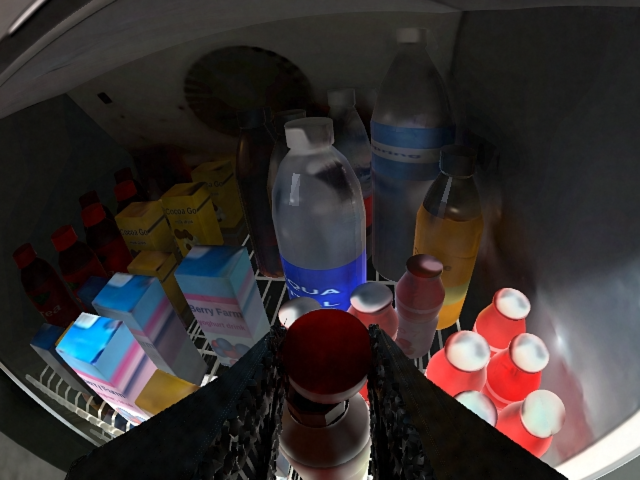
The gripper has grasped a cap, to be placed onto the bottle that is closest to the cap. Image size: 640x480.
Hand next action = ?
Swing the cap's back end 19° away from the camera, pivoting on its lower end. Shift the cap 6.7 mm left and 1.2 mm towards the camera. Then slide it straight on.
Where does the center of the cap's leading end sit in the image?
(328, 361)
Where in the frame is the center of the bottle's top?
(314, 388)
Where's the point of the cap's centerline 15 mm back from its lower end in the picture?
(327, 349)
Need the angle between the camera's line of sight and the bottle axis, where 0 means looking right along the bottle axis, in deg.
28°
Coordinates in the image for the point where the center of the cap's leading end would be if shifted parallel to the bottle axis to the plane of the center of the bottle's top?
(331, 382)
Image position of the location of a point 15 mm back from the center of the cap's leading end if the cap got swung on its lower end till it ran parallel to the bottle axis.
(324, 336)
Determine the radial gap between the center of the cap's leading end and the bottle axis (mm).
6.8 mm
